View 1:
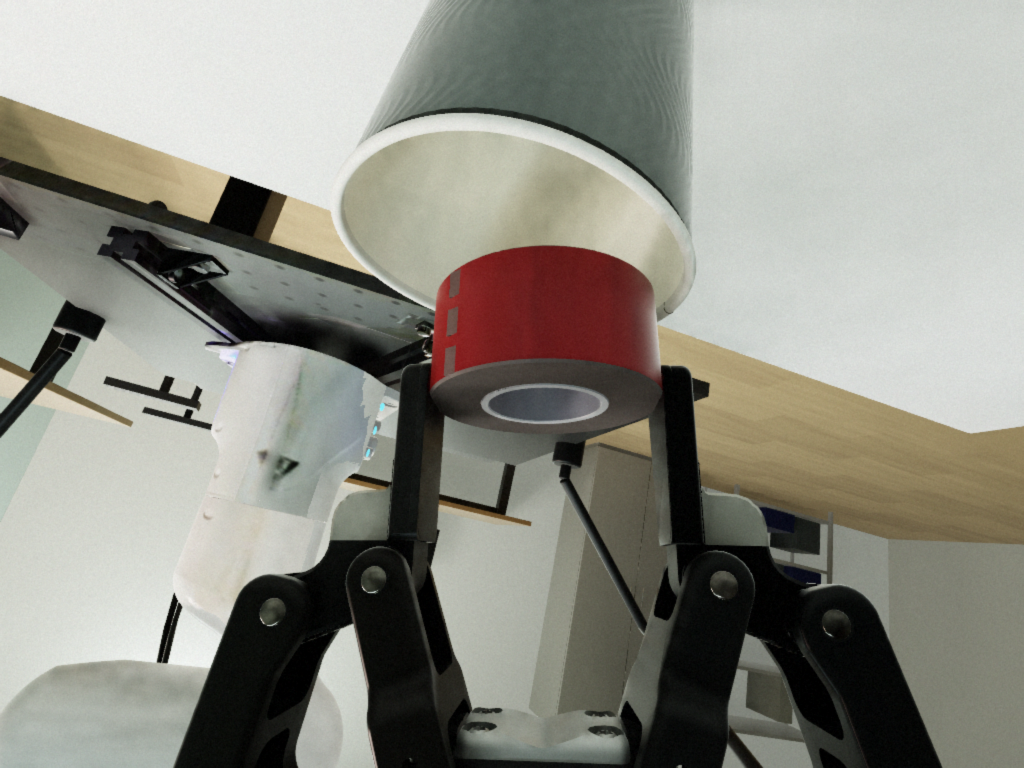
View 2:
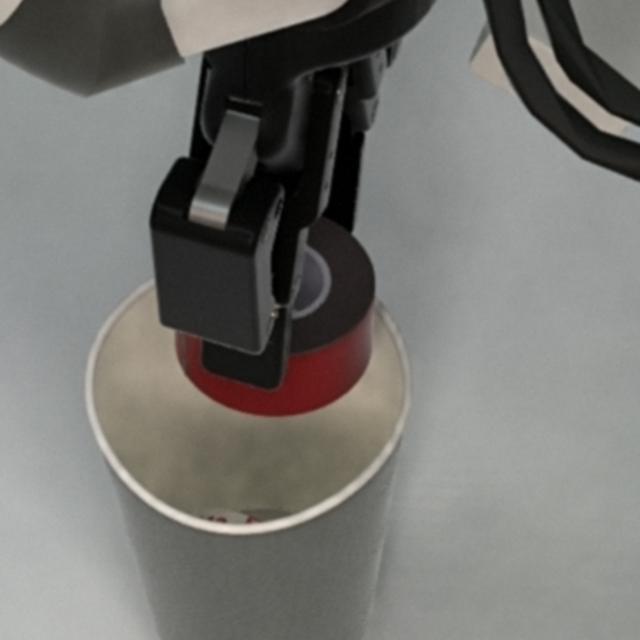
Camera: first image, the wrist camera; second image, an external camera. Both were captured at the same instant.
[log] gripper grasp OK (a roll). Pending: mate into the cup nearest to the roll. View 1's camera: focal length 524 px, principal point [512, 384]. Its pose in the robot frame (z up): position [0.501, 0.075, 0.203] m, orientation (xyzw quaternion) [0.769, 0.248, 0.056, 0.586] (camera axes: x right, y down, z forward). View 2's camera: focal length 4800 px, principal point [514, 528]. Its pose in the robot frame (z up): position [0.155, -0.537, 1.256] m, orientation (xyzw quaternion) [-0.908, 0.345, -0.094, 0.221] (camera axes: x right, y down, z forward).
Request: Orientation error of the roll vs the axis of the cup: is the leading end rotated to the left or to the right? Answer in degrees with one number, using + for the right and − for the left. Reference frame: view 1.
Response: -11

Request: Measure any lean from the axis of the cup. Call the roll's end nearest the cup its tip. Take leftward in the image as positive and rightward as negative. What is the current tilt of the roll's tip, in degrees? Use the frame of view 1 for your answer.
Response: 11°

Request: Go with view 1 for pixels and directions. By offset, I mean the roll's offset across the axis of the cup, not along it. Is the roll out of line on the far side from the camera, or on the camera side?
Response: On the far side from the camera, 2.1 mm.

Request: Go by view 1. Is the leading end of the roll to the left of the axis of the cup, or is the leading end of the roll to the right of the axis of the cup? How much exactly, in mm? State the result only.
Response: 10.7 mm right

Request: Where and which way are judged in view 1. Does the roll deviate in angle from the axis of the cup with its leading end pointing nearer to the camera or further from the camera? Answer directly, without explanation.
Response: Further

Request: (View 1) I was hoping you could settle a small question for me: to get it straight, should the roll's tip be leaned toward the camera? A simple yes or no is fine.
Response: Yes
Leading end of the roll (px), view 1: [543, 307]
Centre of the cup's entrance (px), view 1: [508, 262]
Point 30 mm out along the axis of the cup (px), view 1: [481, 374]
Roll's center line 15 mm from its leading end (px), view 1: [543, 363]
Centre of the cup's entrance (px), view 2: [248, 386]
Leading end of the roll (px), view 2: [272, 342]
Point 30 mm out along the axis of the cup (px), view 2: [245, 330]
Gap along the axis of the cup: 8.8 mm
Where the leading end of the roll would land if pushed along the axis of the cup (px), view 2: [273, 358]
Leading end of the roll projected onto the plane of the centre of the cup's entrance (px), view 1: [549, 276]

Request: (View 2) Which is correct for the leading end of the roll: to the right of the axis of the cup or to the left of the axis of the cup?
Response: Right

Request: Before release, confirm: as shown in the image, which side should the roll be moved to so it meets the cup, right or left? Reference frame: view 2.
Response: Left
